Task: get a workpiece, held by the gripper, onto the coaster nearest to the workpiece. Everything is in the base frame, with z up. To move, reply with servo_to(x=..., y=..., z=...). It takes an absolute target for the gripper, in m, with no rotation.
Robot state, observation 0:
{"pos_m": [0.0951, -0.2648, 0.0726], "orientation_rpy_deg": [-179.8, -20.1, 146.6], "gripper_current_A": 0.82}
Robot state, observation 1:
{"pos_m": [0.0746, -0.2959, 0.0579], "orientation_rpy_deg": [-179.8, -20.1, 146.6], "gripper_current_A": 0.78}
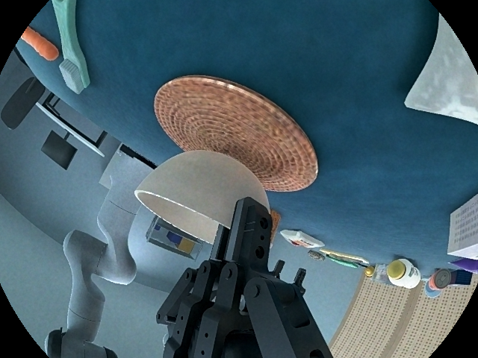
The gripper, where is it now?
[0.0746, -0.2959, 0.0579]
